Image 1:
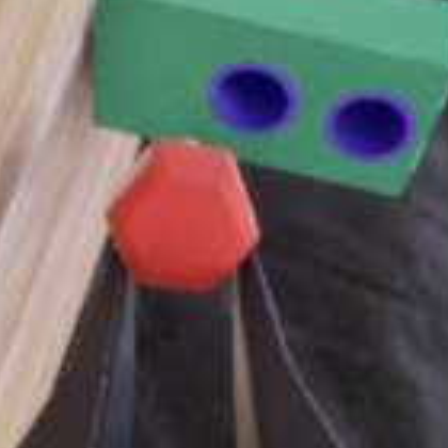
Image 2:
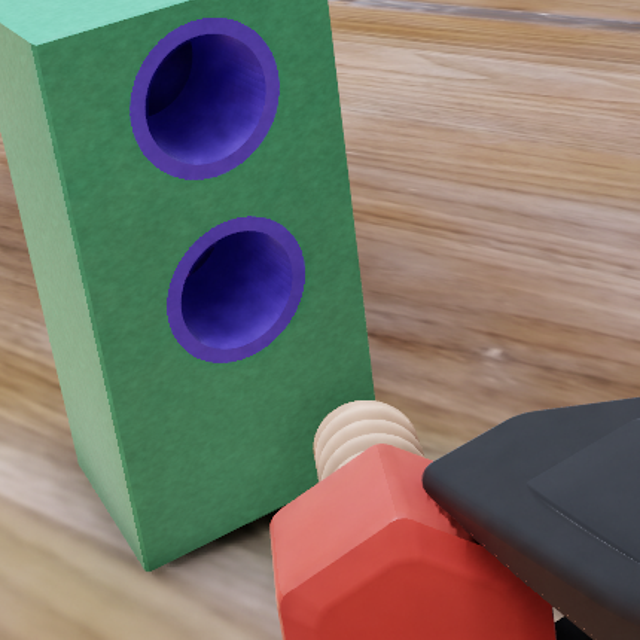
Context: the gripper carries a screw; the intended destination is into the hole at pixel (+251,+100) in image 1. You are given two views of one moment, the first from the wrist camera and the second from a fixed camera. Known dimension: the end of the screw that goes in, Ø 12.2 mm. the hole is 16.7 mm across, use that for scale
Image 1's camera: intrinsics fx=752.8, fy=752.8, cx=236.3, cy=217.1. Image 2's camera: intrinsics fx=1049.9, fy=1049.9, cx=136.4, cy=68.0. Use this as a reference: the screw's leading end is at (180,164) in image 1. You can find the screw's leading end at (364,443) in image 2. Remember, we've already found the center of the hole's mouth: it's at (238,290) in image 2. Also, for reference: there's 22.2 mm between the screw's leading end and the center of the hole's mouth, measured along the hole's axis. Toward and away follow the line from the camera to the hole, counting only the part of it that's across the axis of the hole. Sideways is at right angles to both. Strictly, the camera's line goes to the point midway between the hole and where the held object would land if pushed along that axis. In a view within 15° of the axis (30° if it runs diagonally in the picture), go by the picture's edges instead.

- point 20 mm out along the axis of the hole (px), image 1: (237,160)
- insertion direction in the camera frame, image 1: [0.16, -0.72, 0.67]
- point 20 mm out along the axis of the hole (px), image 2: (322,363)
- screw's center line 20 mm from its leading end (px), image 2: (393,551)
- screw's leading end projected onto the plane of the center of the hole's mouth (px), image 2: (268,354)
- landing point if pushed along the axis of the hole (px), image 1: (201,99)

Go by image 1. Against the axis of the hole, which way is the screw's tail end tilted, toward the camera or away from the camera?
toward

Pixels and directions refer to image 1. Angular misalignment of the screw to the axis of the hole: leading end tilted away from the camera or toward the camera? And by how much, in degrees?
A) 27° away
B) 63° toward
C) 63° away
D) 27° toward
A

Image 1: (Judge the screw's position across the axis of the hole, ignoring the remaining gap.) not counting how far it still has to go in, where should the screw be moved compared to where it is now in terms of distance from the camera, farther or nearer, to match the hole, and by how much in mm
nearer, 3.7 mm

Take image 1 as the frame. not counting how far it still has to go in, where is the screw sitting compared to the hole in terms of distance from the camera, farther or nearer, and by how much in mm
farther, 3.7 mm

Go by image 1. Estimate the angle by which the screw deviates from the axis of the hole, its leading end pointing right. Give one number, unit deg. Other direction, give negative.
-7
